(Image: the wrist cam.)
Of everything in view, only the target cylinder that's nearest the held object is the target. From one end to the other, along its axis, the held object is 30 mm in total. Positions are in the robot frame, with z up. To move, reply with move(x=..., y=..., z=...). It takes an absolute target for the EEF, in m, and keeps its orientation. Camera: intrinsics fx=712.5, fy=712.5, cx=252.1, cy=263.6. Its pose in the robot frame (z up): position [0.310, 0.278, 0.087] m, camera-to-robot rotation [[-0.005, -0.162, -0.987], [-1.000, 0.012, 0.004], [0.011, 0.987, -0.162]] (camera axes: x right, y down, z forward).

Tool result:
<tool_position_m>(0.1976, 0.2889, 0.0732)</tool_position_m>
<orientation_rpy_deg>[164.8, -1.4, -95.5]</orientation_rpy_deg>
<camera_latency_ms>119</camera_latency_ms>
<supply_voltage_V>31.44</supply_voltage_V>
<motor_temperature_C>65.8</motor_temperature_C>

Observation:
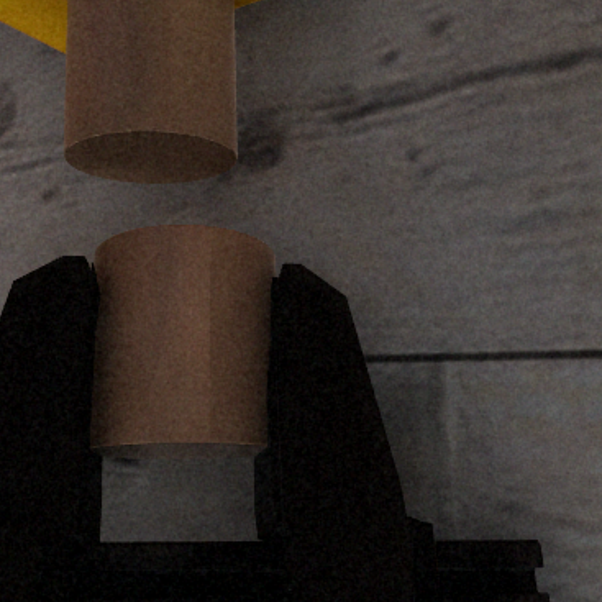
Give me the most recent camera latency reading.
119 ms
